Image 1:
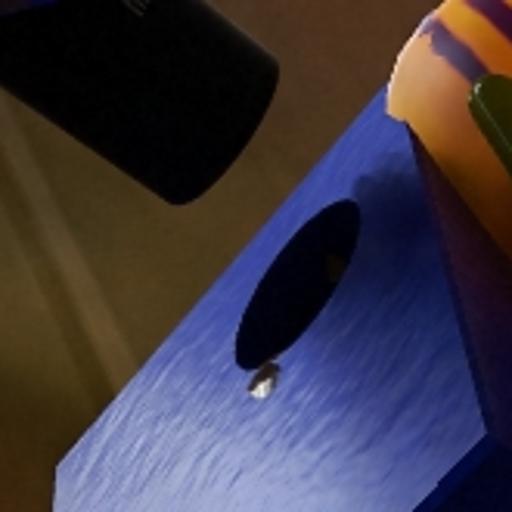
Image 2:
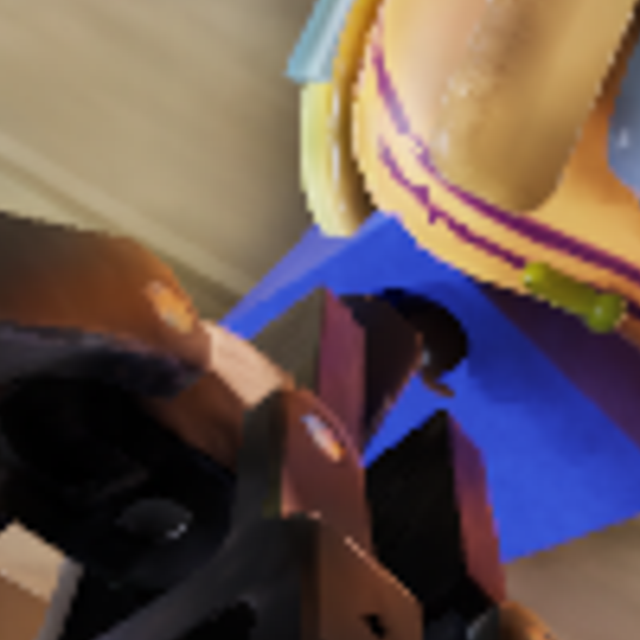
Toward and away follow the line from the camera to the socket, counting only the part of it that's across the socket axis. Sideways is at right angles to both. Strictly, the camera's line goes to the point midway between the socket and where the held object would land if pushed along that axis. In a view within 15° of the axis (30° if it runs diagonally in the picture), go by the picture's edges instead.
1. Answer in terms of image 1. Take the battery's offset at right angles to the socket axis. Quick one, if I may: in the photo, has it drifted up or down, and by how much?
Up, 7 mm

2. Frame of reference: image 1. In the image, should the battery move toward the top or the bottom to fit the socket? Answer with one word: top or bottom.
bottom

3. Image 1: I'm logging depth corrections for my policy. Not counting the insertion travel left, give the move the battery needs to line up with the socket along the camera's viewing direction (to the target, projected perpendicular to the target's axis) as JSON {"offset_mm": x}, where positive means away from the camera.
{"offset_mm": -4}
